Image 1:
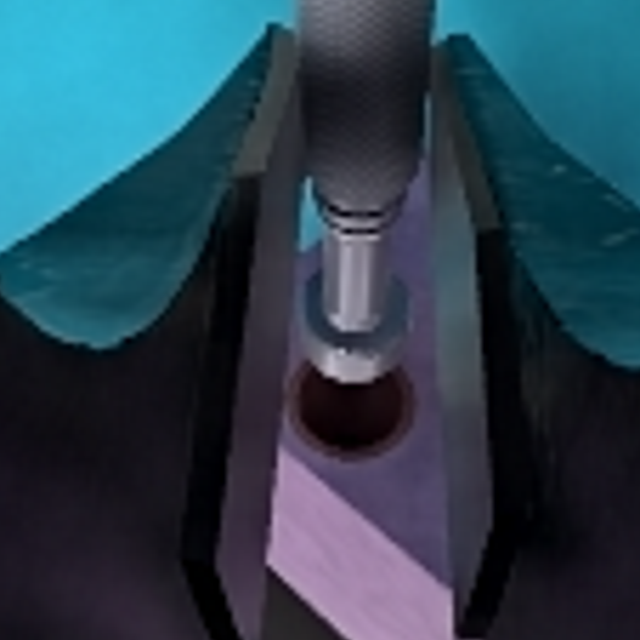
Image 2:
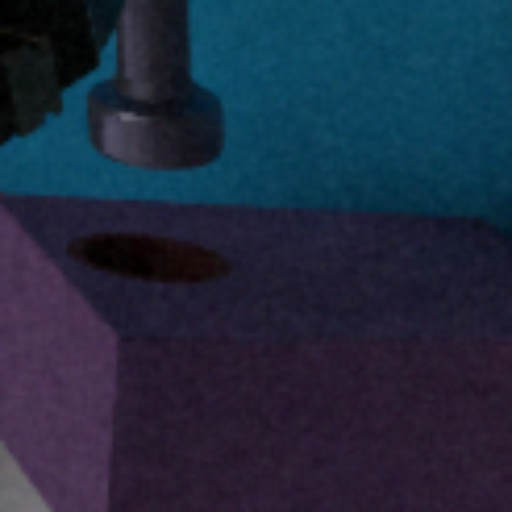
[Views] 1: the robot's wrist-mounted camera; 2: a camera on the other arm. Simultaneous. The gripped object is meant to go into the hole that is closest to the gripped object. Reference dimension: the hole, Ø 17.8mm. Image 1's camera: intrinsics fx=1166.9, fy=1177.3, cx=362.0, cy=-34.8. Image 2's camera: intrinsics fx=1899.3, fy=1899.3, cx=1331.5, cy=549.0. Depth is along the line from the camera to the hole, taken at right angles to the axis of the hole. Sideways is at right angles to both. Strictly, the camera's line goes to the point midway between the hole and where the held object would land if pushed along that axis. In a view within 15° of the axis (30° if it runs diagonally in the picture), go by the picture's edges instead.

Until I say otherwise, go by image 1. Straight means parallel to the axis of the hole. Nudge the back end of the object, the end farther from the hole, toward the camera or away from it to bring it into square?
Away from it
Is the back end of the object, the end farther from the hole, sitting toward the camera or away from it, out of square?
Toward the camera
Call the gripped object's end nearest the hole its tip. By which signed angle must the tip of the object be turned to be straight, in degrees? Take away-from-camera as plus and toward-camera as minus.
-9°
